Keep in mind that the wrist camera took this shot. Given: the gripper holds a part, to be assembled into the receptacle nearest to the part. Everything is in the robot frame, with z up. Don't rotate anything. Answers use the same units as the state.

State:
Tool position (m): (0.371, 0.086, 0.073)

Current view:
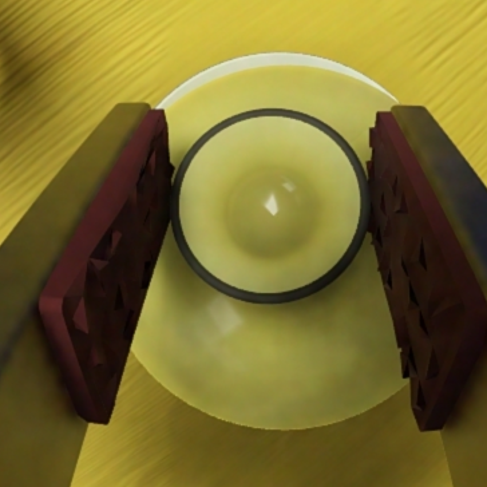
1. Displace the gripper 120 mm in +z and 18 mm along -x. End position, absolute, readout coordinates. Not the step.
(0.353, 0.086, 0.193)
